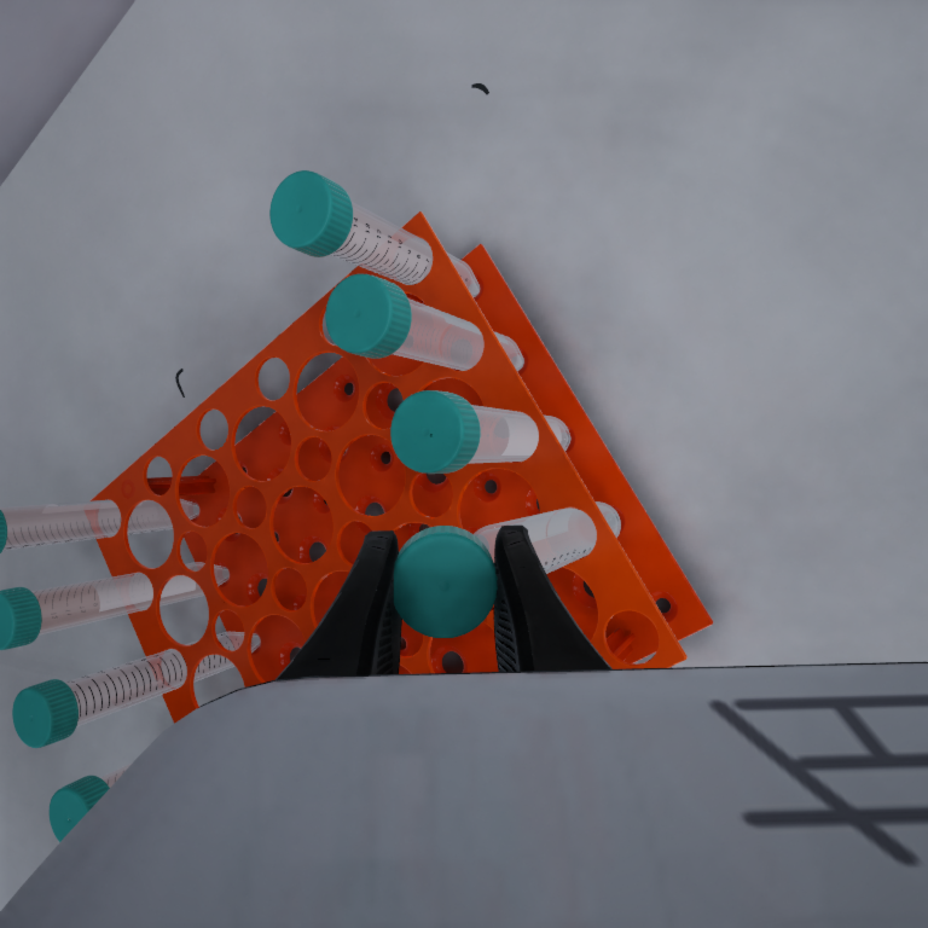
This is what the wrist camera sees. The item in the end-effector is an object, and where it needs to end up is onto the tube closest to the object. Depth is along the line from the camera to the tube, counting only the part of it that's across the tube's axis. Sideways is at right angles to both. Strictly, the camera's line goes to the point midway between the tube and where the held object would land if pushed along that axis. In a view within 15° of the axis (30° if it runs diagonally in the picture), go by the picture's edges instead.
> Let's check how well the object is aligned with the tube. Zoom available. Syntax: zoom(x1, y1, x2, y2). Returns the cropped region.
zoom(320, 450, 570, 700)
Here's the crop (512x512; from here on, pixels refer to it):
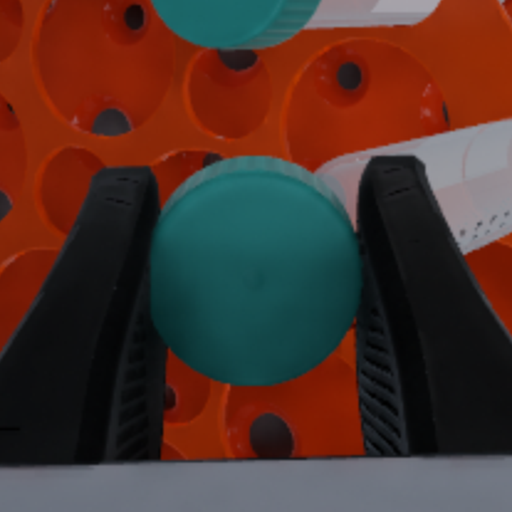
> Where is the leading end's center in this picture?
[253, 259]
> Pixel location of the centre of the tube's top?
[359, 224]
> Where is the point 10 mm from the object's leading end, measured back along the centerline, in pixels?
[253, 278]
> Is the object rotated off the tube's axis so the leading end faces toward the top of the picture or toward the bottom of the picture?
Up
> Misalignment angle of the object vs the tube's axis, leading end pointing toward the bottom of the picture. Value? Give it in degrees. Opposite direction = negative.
-10
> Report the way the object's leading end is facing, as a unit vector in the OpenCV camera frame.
[-0.02, -0.03, 1.00]
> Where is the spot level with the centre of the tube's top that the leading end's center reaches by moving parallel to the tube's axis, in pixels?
[359, 223]
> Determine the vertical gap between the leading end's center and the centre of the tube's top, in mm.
27.3
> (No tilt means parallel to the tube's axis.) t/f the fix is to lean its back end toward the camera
false
